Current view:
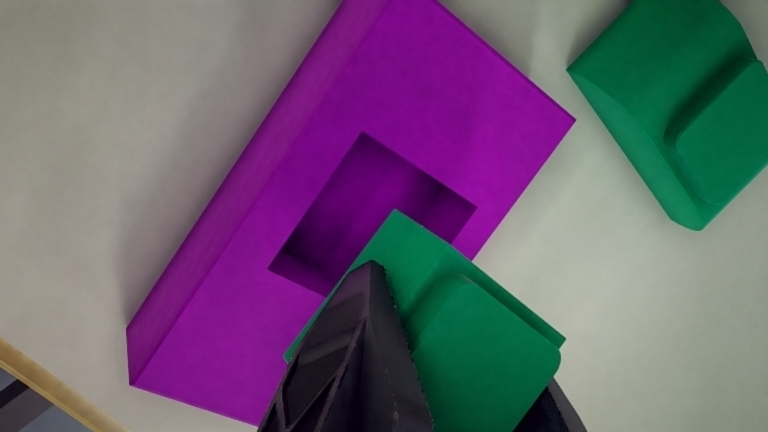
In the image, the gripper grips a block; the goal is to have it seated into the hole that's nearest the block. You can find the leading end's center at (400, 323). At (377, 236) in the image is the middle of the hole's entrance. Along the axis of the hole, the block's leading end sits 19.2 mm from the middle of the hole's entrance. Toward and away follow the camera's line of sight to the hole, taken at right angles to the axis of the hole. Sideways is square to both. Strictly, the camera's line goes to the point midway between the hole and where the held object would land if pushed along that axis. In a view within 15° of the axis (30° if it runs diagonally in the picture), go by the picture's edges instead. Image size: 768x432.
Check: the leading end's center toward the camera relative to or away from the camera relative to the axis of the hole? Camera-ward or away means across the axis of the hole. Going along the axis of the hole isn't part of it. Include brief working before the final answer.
Leading end at (400, 323), hole at (377, 236)
Gap along the axis ≈ 19.2 mm
Pushed straight in, it lands at (364, 272)
Its miss has a component of 21.1 px away from the camera
Scale that way ≈ 4.13 px/mm
Offset = 21.1 / 4.13 = 5.1 mm
So: away

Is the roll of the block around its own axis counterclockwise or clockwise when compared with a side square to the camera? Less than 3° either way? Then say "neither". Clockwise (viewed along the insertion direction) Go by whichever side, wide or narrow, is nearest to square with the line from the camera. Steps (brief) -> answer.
Across its leading end, its midline runs from (348, 393) to (452, 254)
Square to the camera, that would run from (339, 387) to (460, 261)
So it's rolled about 8° counterclockwise
So: counterclockwise

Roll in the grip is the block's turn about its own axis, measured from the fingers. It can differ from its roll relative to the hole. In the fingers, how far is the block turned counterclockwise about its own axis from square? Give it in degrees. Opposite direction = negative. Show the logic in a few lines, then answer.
Across its leading end, its midline runs from (348, 393) to (452, 254)
Square in the fingers, that would run from (354, 396) to (447, 250)
So it's rolled about 6° clockwise
So: -6

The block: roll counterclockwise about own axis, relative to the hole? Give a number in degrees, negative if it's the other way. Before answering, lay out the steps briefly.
Across its leading end, its midline runs from (348, 393) to (452, 254)
Matched to the hole, that would run from (355, 396) to (446, 249)
So it's rolled about 6° clockwise
So: -6

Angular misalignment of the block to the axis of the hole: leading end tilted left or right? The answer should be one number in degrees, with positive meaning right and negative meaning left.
-6

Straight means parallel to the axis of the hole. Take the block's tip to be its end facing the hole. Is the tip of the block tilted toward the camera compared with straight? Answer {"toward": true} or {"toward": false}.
{"toward": false}

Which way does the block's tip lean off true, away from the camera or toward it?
Away

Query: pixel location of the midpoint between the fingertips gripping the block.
(429, 313)

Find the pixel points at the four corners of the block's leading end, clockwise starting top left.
(394, 207), (503, 295), (405, 425), (282, 355)

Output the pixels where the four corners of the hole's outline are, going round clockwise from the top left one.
(361, 130), (478, 207), (389, 327), (266, 269)

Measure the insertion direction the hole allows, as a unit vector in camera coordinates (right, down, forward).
[-0.36, -0.40, 0.84]

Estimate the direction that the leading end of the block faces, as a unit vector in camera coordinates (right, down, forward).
[-0.41, -0.29, 0.86]

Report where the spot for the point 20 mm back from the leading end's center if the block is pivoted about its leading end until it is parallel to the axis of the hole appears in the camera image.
(449, 393)
